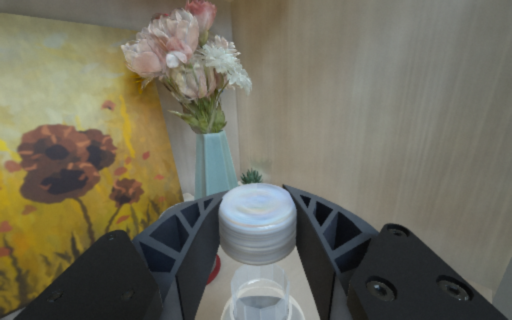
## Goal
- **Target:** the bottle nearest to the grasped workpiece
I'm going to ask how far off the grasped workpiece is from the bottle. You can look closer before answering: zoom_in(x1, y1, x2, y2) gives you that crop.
zoom_in(140, 130, 330, 320)
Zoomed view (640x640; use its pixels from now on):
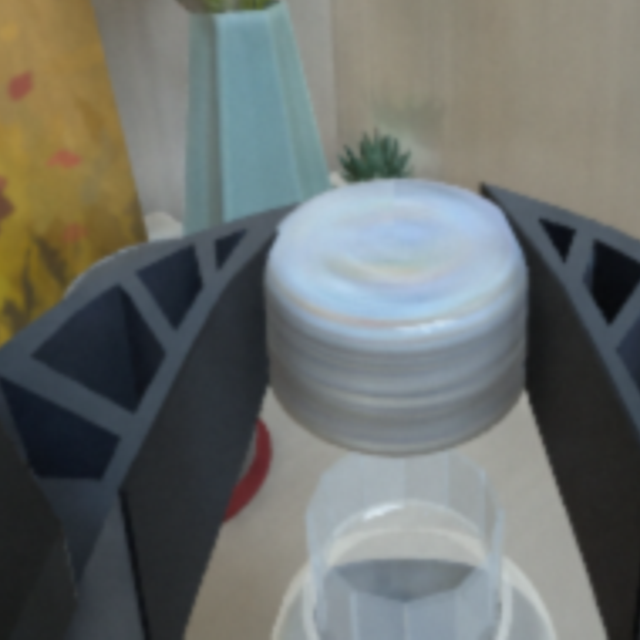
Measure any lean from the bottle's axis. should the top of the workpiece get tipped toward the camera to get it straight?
no
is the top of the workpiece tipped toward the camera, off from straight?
yes
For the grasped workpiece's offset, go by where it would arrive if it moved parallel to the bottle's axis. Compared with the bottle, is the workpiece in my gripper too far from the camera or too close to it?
It's too close to the camera.
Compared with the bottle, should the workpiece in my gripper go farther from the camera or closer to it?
It should go farther from the camera.
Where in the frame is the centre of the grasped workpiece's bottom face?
[398, 349]
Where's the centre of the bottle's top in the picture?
[404, 512]
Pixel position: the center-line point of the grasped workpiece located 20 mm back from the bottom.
[395, 242]
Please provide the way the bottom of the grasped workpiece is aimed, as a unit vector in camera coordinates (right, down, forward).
[0.02, 0.92, 0.39]
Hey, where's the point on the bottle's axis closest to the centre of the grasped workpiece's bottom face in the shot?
[397, 339]
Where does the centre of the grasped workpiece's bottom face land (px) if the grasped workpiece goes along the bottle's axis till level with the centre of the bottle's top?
[404, 525]
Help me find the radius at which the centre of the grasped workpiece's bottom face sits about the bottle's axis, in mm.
3 mm
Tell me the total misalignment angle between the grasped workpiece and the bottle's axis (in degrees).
4 degrees
